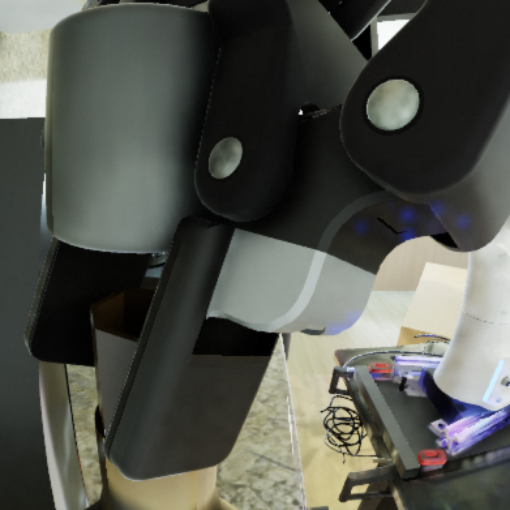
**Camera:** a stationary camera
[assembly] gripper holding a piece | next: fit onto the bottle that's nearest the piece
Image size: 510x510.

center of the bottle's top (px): [155, 311]
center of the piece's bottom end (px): [140, 230]
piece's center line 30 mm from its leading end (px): [144, 48]
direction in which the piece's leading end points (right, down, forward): [-0.02, 0.99, 0.15]
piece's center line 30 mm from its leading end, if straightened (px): [143, 48]
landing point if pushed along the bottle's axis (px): [141, 319]
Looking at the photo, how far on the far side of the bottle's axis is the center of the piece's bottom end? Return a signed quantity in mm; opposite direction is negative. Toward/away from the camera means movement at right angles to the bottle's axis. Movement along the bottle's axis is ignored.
-3.6
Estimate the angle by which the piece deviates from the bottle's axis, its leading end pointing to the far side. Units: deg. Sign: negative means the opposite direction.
-1
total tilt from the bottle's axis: 1 degree
